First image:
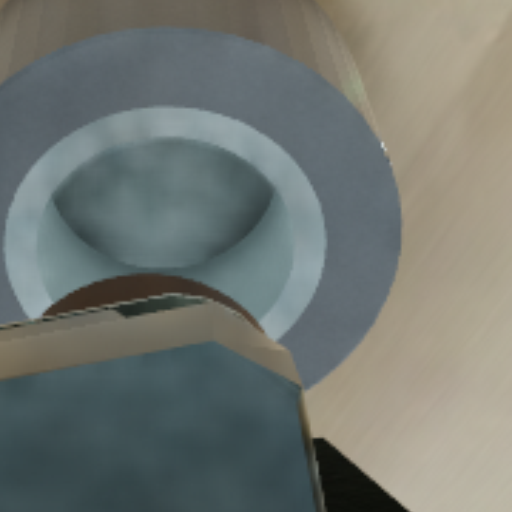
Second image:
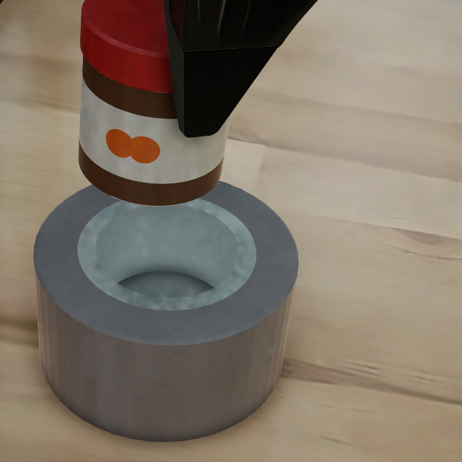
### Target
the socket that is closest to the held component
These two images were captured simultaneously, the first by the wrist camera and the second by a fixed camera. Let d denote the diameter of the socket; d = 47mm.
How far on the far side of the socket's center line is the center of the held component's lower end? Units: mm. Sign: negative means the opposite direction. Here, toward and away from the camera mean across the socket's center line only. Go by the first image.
+6
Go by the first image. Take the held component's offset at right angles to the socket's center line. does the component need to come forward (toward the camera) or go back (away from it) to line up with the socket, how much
forward, 6 mm
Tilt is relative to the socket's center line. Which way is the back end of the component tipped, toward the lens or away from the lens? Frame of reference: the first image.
Toward the lens
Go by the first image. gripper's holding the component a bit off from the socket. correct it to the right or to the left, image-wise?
to the right
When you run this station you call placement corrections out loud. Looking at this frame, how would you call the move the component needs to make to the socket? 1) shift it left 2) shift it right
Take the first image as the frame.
2
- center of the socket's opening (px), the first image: (165, 253)
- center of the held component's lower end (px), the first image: (145, 383)
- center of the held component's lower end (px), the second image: (150, 166)
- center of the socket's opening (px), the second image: (167, 248)
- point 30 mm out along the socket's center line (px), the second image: (171, 174)
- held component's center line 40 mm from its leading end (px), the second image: (162, 51)
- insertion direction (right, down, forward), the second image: [-0.08, 0.77, 0.63]
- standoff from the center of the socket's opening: 31 mm
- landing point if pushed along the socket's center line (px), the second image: (147, 243)
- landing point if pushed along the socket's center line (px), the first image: (144, 279)
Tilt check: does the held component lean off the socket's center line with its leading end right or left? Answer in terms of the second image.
left
